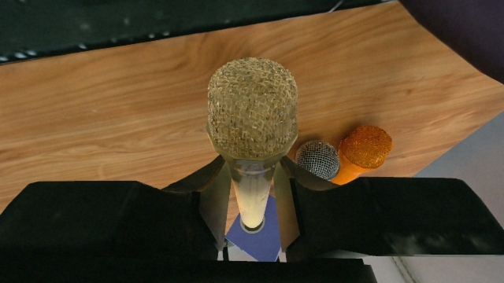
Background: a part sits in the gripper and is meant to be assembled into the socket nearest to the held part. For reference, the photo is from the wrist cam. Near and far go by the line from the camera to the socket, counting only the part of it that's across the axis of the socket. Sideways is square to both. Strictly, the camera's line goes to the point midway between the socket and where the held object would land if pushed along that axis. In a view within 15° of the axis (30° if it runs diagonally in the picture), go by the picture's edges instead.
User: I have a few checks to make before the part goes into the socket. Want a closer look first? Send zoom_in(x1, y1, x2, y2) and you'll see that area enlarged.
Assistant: zoom_in(200, 160, 300, 260)
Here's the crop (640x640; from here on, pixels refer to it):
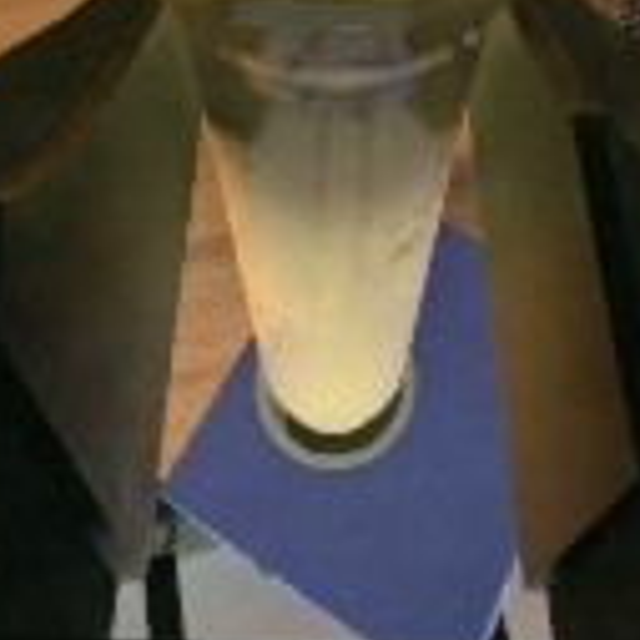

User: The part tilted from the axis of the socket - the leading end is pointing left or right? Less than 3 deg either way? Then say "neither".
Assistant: left

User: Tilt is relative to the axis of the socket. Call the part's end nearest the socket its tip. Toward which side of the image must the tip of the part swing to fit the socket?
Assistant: Right

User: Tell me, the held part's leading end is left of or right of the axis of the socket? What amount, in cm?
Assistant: 0.0 cm

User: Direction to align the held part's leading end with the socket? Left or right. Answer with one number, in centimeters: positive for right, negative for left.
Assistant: 0.0
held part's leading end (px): (333, 375)
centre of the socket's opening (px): (335, 379)
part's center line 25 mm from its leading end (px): (333, 345)
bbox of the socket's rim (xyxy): [266, 308, 403, 455]
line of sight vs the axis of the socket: 15 deg
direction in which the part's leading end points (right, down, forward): [0.00, 0.62, 0.79]
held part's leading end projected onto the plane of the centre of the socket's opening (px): (334, 377)
